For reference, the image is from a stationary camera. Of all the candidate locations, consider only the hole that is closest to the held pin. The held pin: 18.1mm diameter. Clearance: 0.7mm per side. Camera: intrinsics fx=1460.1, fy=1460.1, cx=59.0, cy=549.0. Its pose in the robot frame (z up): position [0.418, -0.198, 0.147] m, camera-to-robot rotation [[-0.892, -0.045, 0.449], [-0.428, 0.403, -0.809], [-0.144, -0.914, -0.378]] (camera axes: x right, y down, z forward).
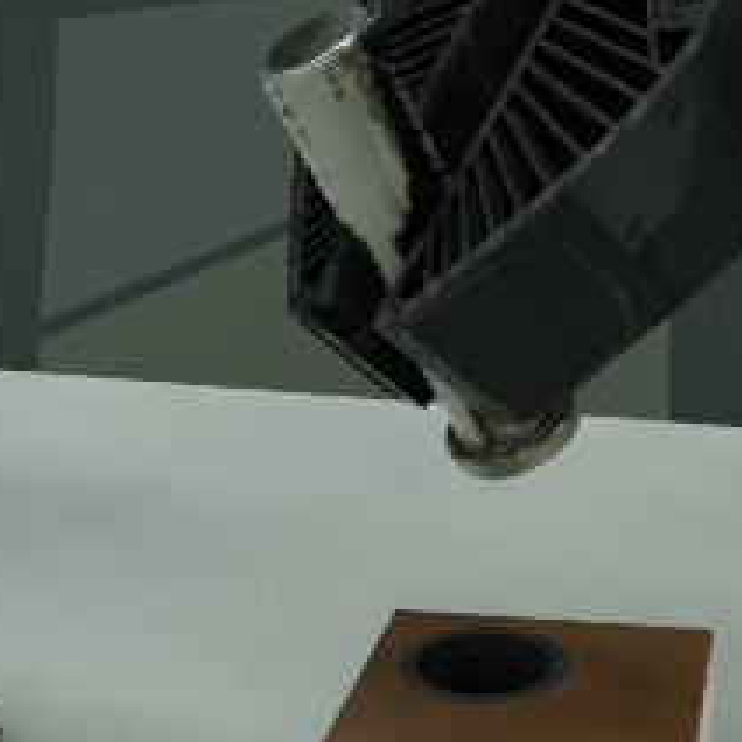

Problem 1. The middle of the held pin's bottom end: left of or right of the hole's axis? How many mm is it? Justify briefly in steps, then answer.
Lower end at (517, 434), hole at (483, 662)
Gap along the axis ≈ 35.1 mm
Pushed straight in, it lands at (523, 662)
Its miss has a component of 40.4 px right
Scale that way ≈ 7.14 px/mm
Offset = 40.4 / 7.14 = 5.7 mm
Answer: right, 5.7 mm
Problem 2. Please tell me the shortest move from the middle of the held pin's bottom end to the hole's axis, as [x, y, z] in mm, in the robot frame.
[5.5, 1.1, 0.0]
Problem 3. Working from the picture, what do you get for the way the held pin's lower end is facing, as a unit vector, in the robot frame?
[-0.27, -0.38, -0.88]
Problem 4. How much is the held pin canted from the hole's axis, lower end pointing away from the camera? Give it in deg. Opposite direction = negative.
20
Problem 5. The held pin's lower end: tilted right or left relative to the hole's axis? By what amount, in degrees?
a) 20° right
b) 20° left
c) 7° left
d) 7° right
a
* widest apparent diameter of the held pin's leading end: 138 px
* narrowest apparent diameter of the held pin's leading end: 79 px
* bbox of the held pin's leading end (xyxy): [454, 388, 583, 482]
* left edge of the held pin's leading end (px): (454, 455)
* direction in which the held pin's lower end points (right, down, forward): [0.53, 0.67, 0.52]
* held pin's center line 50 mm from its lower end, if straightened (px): (507, 53)
